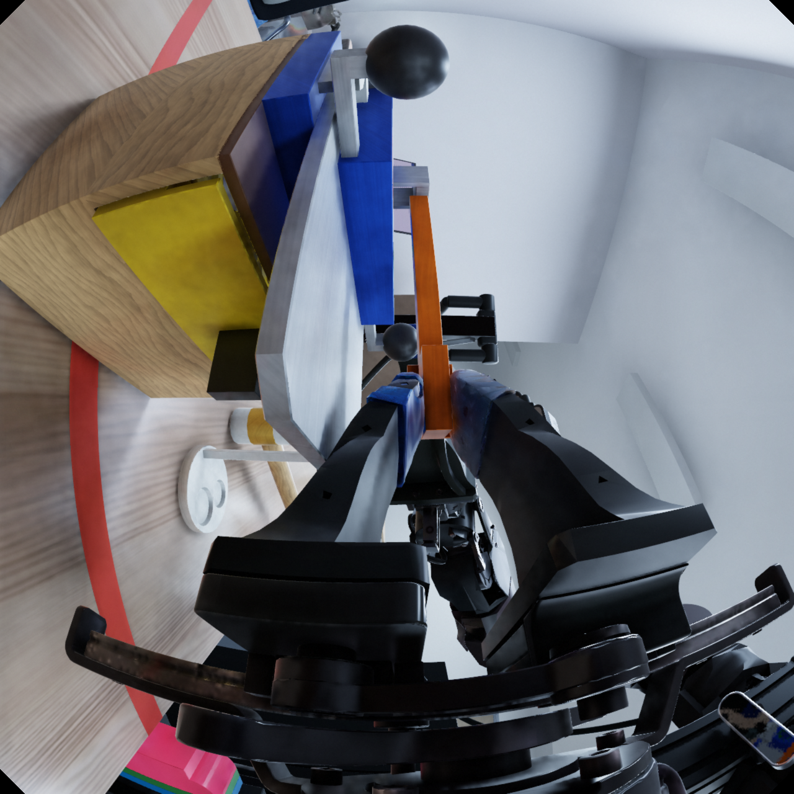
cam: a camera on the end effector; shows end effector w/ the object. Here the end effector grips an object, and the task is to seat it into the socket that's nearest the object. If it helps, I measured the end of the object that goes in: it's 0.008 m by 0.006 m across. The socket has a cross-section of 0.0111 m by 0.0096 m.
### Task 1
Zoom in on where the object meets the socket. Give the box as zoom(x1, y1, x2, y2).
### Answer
zoom(360, 150, 470, 260)
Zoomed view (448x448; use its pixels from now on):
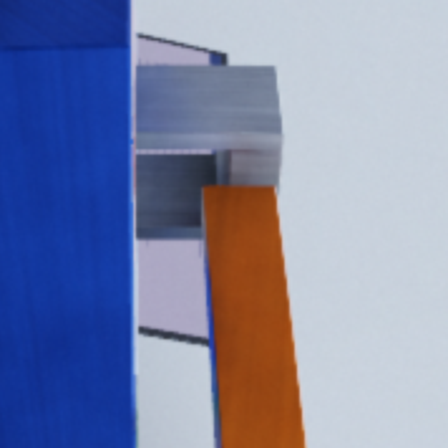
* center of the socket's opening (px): (170, 187)
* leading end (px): (238, 199)
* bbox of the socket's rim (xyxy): [118, 152, 224, 220]
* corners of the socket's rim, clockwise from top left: (118, 152), (224, 153), (220, 220), (119, 220)
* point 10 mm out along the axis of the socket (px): (172, 242)
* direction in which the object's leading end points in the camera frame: [-0.03, -0.97, 0.23]
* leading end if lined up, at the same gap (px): (171, 205)
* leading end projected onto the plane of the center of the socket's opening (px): (236, 180)
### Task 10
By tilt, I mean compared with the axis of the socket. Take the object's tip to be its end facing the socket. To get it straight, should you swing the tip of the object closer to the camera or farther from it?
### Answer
farther
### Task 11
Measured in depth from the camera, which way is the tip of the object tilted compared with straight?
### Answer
Toward the camera
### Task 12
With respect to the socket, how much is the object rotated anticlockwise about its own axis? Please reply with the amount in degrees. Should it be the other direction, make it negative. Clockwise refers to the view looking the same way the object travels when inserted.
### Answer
0
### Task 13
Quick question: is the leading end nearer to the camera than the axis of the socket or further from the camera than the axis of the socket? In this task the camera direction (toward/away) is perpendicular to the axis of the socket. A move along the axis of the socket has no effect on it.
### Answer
nearer
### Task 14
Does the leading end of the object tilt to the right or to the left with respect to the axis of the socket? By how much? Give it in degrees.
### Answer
1 degree left
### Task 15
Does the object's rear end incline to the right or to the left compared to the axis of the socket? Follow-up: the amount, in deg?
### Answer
1 degree right
